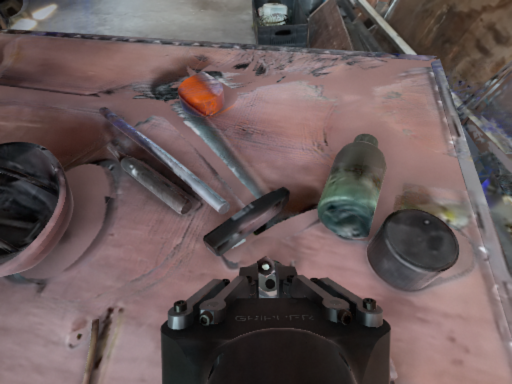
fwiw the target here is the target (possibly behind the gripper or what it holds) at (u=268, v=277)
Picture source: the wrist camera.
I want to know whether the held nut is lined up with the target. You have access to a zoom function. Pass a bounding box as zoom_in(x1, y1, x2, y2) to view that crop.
zoom_in(210, 230, 310, 330)
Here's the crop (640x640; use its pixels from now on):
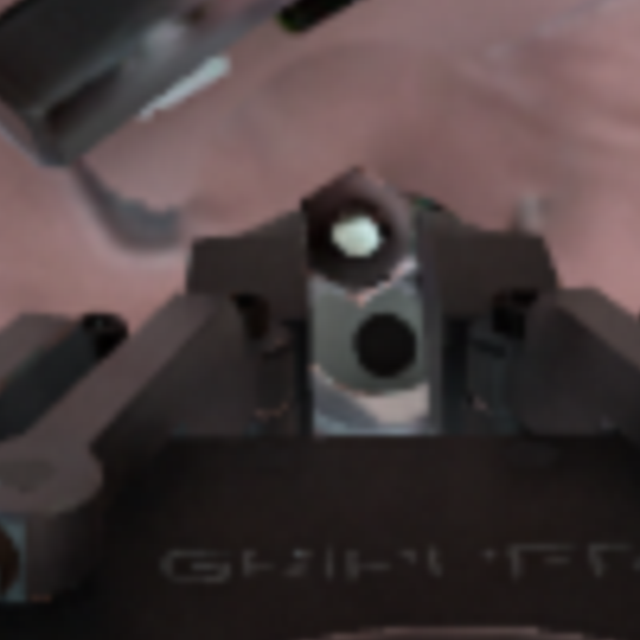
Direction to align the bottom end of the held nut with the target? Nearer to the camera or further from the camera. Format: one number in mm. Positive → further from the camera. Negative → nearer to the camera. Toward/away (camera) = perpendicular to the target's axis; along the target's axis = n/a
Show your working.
Lower end at (356, 240), target at (377, 306)
Gap along the axis ≈ 33.9 mm
Pushed straight in, it lands at (349, 331)
Its miss has a component of 28.0 px nearer to the camera
Scale that way ≈ 6.85 px/mm
Offset = 28.0 / 6.85 = 4.1 mm
So: 4.1
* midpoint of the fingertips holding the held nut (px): (355, 219)
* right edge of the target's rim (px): (465, 316)
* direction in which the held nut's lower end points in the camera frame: [0.01, 0.37, 0.93]
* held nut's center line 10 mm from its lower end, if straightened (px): (358, 208)
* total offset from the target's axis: 5.5 mm
